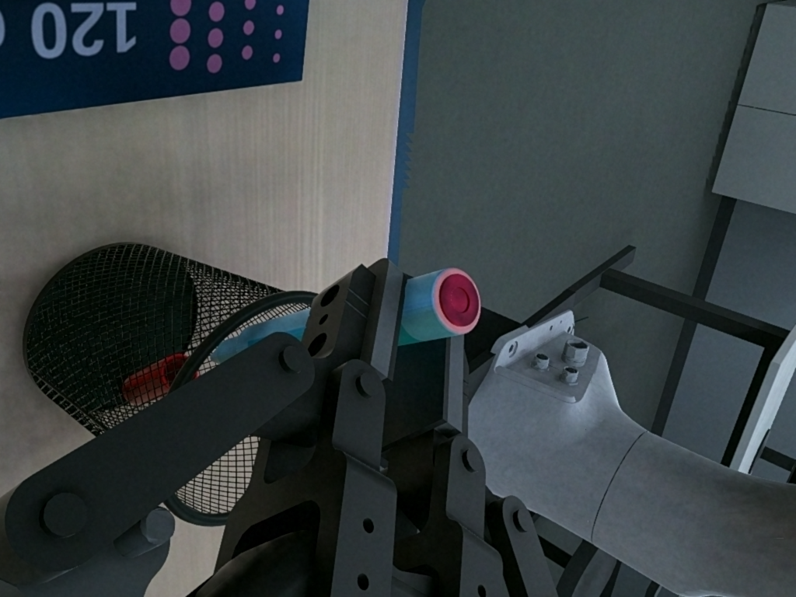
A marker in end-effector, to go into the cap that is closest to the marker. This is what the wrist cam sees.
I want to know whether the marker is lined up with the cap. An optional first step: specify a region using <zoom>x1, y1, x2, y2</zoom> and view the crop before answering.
<zoom>130, 290, 270, 430</zoom>
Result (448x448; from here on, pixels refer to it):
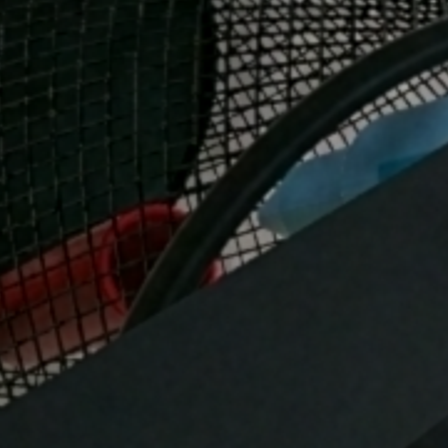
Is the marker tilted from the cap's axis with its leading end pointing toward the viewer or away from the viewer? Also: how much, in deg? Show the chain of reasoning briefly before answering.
If it were straight, the marker would be seen about 30° from end-on
It's seen about 25° from end-on
Its tail end leans 30 - 25 = 5° toward the viewer, so its leading end points away from the viewer
So: Away, 5°
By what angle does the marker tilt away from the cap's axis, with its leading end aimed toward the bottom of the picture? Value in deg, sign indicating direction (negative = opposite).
-4
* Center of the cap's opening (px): (161, 265)
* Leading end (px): (267, 217)
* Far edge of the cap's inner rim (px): (207, 247)
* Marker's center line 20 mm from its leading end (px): (343, 199)
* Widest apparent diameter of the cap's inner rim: 108 px
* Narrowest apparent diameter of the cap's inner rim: 100 px
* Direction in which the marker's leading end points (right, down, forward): [-0.64, 0.17, 0.75]
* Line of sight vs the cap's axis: 28°
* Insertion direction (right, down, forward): [-0.68, 0.25, 0.69]
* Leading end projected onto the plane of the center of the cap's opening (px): (160, 259)
